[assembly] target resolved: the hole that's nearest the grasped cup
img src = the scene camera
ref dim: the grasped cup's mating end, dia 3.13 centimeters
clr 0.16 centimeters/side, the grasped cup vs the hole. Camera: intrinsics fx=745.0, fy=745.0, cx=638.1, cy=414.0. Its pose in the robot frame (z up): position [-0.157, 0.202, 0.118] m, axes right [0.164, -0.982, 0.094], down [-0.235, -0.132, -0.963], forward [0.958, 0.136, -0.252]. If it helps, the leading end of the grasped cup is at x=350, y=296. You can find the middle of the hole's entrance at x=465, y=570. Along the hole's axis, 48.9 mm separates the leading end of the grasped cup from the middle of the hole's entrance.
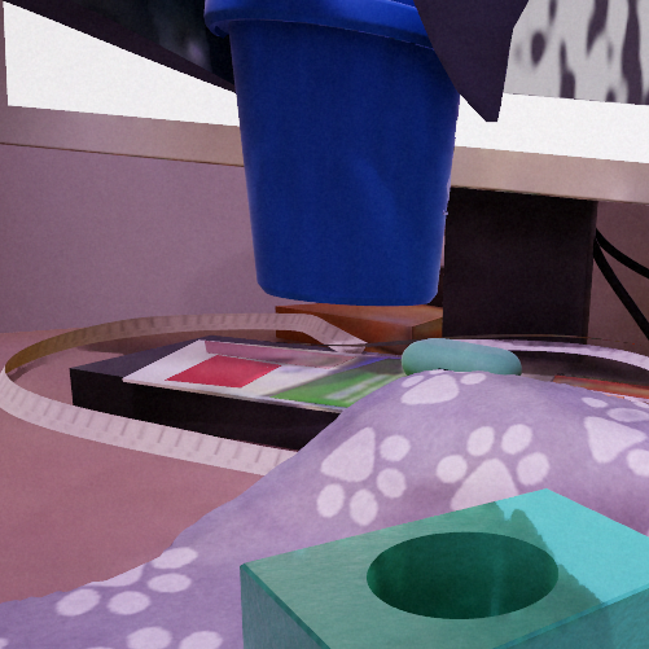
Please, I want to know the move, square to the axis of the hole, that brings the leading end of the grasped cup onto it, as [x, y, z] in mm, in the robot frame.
[6.7, -18.7, 0.0]

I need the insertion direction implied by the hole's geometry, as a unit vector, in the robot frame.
[0.00, 0.00, -1.00]

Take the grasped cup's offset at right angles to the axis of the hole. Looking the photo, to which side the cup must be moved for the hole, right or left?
Right

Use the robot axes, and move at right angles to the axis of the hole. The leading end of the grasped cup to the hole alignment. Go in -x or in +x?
+x

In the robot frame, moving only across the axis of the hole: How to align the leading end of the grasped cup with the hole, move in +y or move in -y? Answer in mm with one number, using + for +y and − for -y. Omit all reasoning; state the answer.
-18.7

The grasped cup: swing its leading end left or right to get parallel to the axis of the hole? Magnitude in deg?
right, 0.4 deg

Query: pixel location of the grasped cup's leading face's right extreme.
x=436, y=302

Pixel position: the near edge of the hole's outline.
x=471, y=618

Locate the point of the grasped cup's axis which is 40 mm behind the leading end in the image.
x=352, y=28

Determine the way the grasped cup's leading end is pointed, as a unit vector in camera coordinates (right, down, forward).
[-0.10, 0.97, 0.24]

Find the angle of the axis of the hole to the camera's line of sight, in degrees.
63.0 deg

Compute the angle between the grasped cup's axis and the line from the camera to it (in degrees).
83.6 deg

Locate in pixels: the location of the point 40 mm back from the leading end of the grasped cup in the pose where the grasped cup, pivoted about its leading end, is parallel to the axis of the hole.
x=349, y=27

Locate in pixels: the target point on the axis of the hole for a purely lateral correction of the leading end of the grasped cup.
x=475, y=305

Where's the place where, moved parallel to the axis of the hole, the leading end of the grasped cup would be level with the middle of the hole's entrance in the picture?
x=351, y=569
